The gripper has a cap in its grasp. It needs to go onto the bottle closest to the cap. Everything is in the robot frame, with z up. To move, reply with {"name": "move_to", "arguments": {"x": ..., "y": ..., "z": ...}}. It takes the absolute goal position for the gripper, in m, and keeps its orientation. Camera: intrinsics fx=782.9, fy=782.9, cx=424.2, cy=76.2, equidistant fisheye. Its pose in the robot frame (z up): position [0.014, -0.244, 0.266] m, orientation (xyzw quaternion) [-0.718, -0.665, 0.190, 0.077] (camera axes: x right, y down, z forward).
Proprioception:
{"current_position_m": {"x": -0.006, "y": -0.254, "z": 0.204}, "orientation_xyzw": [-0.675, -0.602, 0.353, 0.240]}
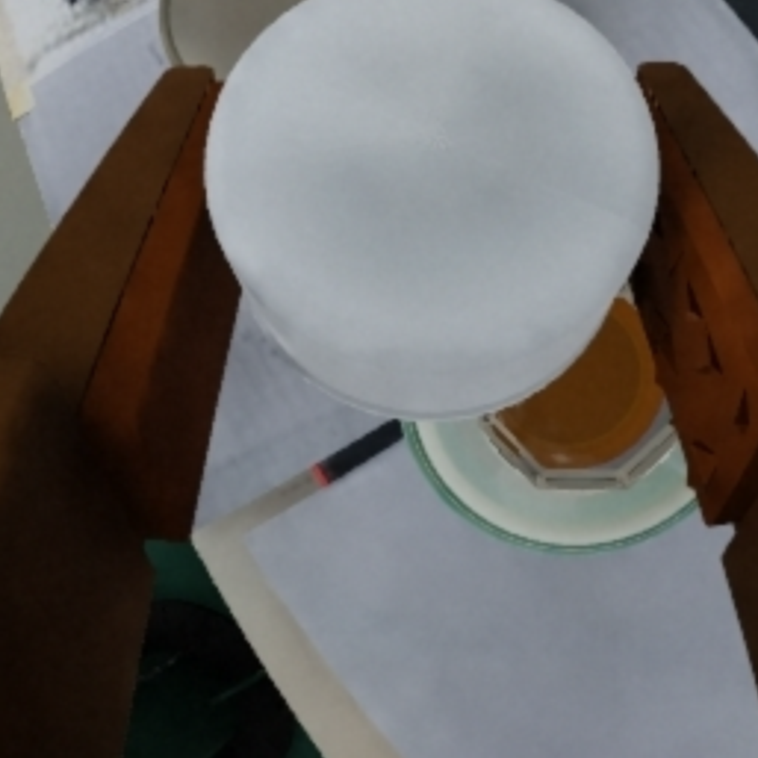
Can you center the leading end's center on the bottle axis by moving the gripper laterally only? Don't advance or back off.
{"name": "move_to", "arguments": {"x": 0.007, "y": -0.242, "z": 0.204}}
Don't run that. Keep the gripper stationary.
{"name": "move_to", "arguments": {"x": -0.006, "y": -0.254, "z": 0.204}}
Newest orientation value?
[-0.675, -0.602, 0.353, 0.240]
